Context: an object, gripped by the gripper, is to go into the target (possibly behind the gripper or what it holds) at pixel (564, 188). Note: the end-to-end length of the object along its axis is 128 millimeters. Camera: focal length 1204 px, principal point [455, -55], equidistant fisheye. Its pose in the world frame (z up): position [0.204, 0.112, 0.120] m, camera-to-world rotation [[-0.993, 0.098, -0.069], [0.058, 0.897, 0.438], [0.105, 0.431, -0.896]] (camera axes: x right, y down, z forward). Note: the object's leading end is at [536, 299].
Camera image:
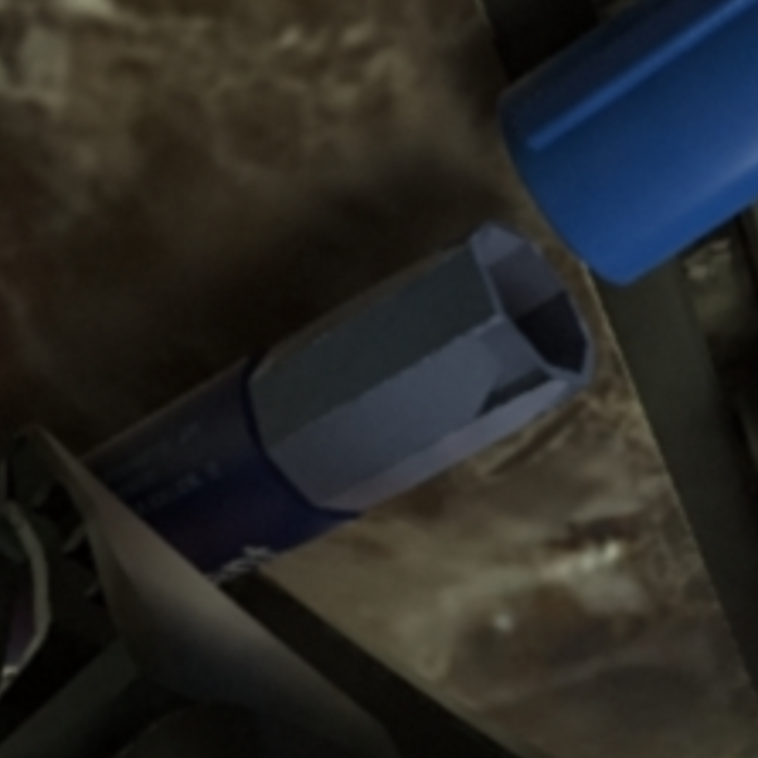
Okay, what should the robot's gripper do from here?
Shift the object 7.2 mm toward the top of the picture and 2.4 mm away from the viewer. Then slide it straight in.

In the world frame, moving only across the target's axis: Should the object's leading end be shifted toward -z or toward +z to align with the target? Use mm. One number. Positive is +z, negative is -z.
-6.4

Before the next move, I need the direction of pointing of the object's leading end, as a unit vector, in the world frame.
[-0.80, -0.59, 0.06]

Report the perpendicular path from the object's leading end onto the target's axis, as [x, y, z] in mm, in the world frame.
[2.1, -3.4, -6.4]

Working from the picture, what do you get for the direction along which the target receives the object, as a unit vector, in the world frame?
[-0.82, -0.58, 0.04]
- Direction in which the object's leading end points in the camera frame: [0.77, -0.58, -0.26]
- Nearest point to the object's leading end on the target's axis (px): [501, 228]
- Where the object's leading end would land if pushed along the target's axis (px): [601, 258]
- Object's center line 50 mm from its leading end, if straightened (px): [157, 514]
